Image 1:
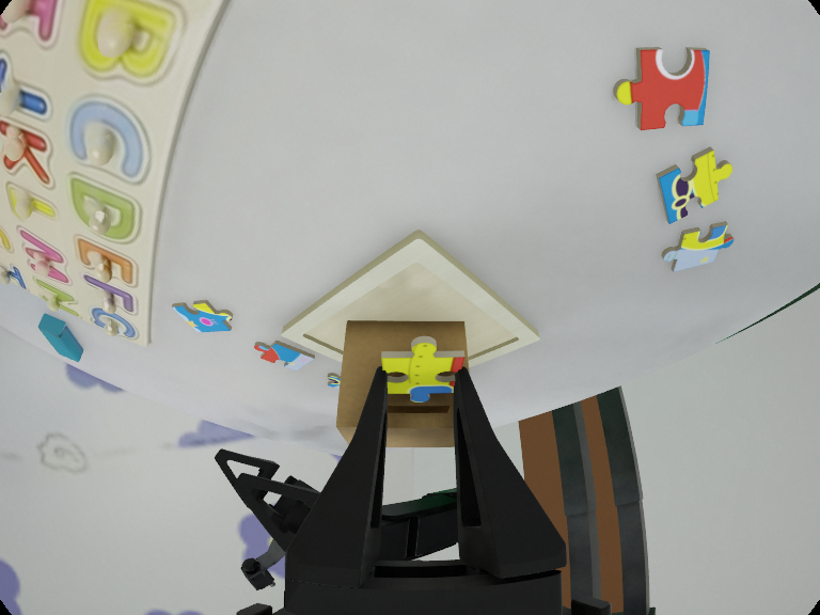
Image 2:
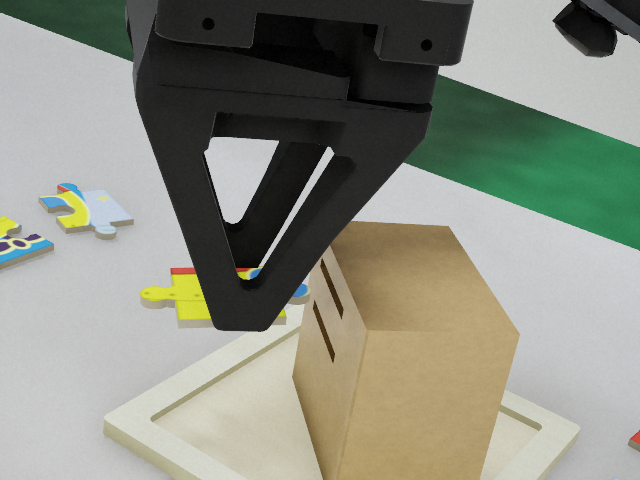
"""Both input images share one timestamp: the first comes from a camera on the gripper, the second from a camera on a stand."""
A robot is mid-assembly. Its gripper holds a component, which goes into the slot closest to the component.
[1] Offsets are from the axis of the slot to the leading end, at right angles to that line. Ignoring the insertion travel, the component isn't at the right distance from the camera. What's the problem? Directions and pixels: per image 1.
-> It's too far from the camera.
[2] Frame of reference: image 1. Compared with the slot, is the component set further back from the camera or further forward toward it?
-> Further back
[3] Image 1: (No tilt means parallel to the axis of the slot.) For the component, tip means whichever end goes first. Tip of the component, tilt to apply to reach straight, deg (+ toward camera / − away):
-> -4°
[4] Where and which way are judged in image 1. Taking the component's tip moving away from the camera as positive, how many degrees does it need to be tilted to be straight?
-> 4°
